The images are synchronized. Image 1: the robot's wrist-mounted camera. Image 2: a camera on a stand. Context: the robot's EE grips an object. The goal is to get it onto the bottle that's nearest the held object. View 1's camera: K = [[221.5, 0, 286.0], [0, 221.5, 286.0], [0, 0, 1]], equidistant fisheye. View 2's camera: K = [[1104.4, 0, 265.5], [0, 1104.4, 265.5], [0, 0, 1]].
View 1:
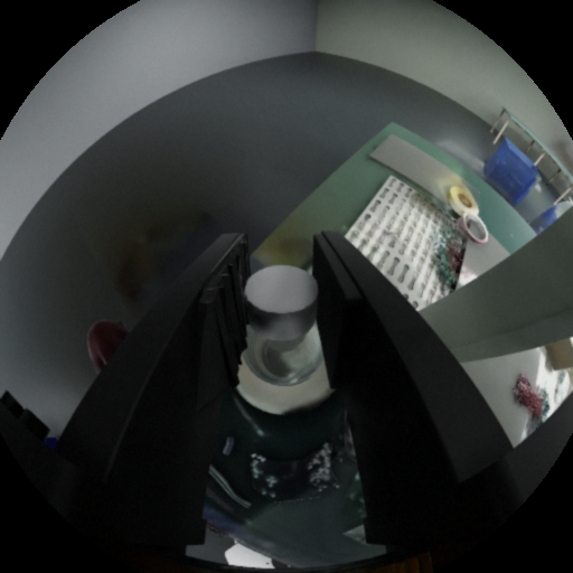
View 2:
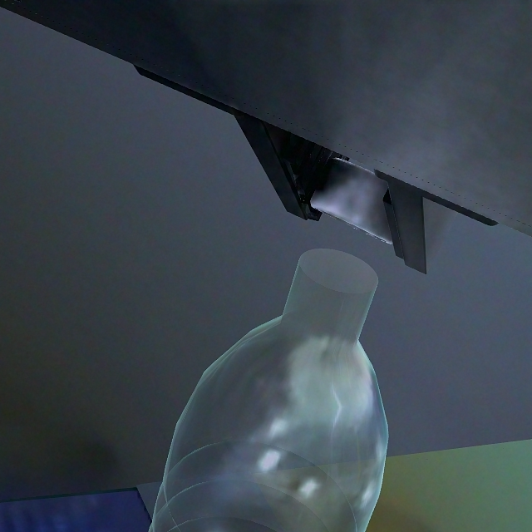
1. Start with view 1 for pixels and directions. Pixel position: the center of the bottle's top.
[284, 323]

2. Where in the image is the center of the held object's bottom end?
[281, 314]

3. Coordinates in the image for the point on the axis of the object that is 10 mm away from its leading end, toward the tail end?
[281, 294]

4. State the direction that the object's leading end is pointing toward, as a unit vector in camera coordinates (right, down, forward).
[0.00, 0.77, 0.64]

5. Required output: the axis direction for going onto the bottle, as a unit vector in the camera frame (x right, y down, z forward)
[0.00, 0.36, 0.93]

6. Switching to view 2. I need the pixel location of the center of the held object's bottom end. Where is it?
[351, 225]

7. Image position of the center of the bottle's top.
[338, 270]

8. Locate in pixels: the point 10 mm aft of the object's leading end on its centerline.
[367, 190]

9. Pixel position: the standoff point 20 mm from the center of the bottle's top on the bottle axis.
[359, 205]

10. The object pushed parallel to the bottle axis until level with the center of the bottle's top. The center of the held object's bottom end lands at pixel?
[336, 268]

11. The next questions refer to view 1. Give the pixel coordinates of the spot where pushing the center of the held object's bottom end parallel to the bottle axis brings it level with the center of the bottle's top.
[282, 322]

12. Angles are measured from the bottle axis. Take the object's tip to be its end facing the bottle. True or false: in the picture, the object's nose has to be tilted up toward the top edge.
True

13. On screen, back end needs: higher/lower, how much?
Lower, 29°

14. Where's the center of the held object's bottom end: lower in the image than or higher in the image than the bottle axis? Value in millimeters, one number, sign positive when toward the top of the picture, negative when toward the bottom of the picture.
0

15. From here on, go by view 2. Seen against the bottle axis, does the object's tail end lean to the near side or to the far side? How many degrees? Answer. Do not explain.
28° to the far side

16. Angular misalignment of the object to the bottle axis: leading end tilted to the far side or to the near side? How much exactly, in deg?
28° to the near side
